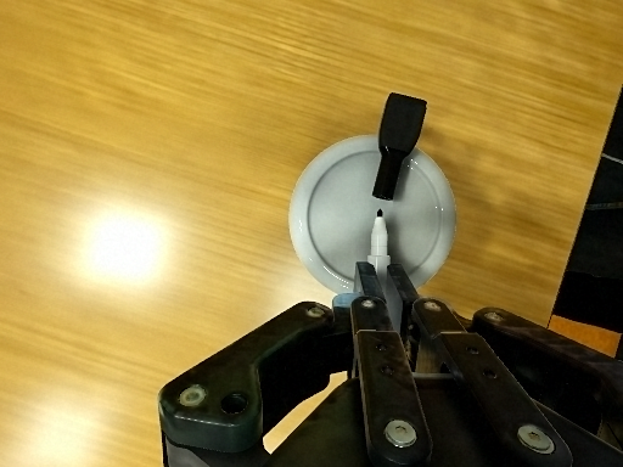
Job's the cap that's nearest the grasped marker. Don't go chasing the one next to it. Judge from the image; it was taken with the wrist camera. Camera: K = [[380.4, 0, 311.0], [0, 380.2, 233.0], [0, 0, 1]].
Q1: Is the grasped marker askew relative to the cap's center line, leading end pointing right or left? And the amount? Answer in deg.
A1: Left, 13°
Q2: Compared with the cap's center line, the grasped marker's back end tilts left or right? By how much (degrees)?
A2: Right, 13°
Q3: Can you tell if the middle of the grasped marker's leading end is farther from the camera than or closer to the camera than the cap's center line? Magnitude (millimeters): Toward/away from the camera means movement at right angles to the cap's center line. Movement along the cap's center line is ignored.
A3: Hard to tell from this view: somewhere between 7 mm closer and 11 mm farther. I'd look again from closer, or from another side.
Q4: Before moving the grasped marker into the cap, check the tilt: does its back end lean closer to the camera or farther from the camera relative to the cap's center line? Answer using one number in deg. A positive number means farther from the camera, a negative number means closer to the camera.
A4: 0
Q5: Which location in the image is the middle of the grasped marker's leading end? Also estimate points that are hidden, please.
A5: (380, 208)
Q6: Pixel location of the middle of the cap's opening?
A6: (382, 198)
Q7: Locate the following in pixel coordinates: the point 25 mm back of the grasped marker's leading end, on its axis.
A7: (378, 264)
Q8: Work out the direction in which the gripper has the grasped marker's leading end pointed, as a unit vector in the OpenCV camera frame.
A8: [0.03, -1.00, 0.04]
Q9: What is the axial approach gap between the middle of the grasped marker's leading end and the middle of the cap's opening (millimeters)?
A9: 5 mm
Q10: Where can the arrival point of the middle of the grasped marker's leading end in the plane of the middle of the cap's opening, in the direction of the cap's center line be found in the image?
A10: (383, 196)
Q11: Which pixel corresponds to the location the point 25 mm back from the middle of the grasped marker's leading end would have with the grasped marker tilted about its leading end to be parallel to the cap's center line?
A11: (366, 262)
